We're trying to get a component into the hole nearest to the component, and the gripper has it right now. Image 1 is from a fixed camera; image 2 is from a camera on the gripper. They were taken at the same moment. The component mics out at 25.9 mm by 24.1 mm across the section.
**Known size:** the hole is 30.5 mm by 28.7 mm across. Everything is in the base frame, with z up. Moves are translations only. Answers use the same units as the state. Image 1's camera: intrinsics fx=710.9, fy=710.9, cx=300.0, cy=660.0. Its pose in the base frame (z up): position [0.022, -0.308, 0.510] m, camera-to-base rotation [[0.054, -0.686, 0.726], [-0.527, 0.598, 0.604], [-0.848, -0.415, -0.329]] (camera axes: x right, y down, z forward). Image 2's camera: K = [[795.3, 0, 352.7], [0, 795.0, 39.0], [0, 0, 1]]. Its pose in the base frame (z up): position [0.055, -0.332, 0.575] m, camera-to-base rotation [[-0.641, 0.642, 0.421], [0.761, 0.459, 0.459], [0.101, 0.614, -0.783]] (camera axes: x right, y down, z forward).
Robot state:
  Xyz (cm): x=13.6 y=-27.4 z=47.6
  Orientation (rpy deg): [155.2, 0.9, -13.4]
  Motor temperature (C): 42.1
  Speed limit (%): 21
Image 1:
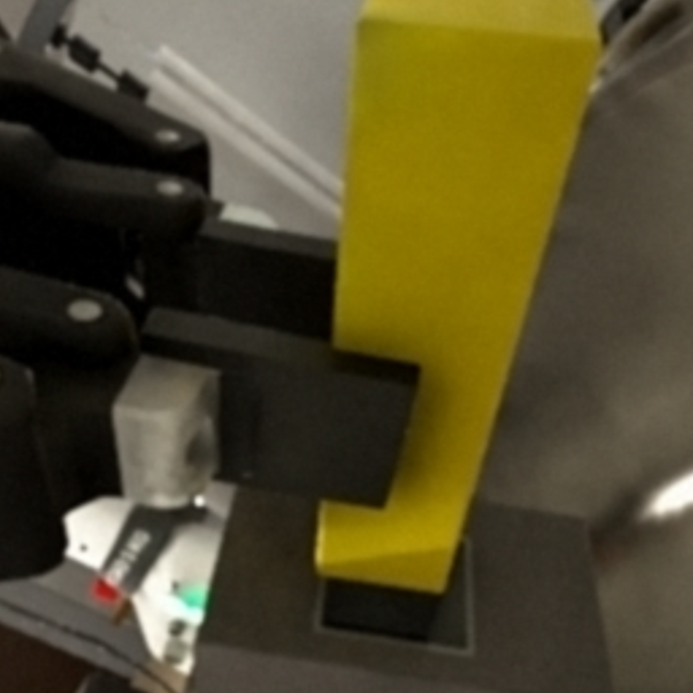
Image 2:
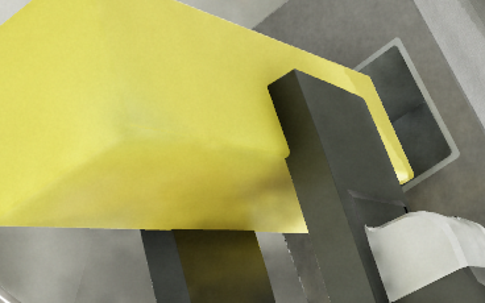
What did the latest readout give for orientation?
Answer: [155.2, 0.9, -13.4]
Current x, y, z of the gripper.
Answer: x=13.6 y=-27.4 z=47.6
